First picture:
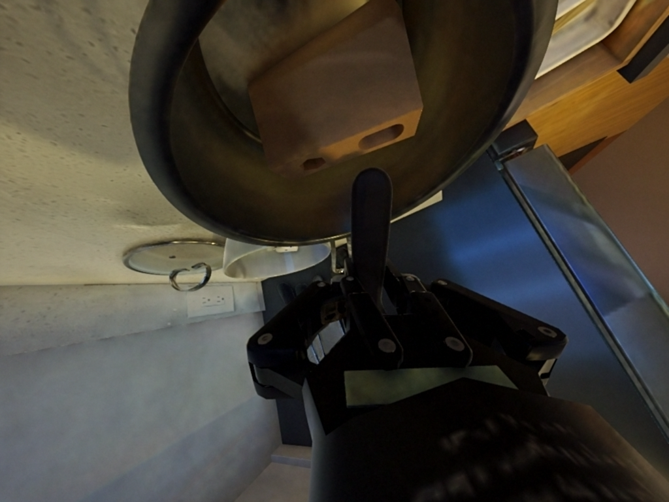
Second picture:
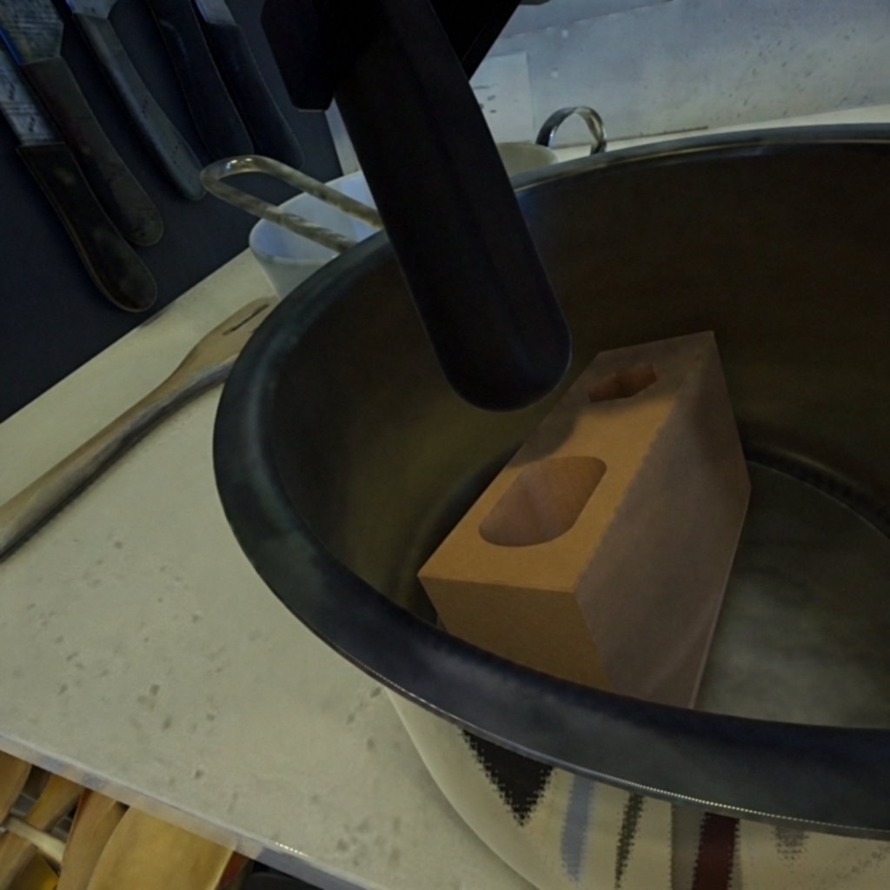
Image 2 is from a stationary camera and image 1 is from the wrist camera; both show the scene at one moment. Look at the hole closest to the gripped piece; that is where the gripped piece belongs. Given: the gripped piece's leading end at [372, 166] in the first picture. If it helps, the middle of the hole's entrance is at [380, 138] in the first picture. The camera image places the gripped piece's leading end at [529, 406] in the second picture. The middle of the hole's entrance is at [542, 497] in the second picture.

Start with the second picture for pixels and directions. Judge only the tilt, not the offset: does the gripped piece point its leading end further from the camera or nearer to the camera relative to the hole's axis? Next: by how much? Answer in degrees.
nearer, 21°

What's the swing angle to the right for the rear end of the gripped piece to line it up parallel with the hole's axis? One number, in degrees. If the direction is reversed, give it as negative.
1

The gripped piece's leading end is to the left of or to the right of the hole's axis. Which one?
right

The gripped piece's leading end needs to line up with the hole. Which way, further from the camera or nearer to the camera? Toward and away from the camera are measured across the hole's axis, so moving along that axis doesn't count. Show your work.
The second picture: leading end at [529, 406], hole at [542, 497]
The first picture: leading end at [372, 166], hole at [380, 138]
Let g be the gap along the axis, d the offset away from the second picture's camera, and s the offset to the right in the second picture
s ≈ 4.4 mm
In the second picture it looks 18.1 mm out along the axis: 0.87 g + 0.5 d - 0.01 s = 18.1
In the first picture it looks -9.7 mm across the axis (right is positive): -0.85 d - 0.52 s = -9.7
Solving: g = 15.8 mm, d = 8.7 mm
Answer: nearer
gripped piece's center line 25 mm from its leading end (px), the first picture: [370, 203]
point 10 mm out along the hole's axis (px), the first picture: [383, 152]
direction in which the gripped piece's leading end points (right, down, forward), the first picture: [-0.03, -0.94, -0.33]
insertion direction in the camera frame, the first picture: [-0.25, -0.97, -0.05]
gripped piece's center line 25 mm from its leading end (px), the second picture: [482, 294]
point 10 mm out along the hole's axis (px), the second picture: [525, 456]
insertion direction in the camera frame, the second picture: [0.40, 0.85, 0.36]
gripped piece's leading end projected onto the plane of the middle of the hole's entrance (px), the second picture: [555, 471]
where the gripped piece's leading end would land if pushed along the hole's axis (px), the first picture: [366, 144]

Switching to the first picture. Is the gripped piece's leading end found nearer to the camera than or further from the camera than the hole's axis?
further

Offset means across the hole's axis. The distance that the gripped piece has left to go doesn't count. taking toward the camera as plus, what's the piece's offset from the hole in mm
-1.1 mm

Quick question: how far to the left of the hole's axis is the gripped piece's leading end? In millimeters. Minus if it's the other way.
9.7

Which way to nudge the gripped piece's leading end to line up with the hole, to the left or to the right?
right

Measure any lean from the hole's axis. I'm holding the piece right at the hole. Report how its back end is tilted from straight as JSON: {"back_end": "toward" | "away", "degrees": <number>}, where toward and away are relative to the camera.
{"back_end": "away", "degrees": 13}
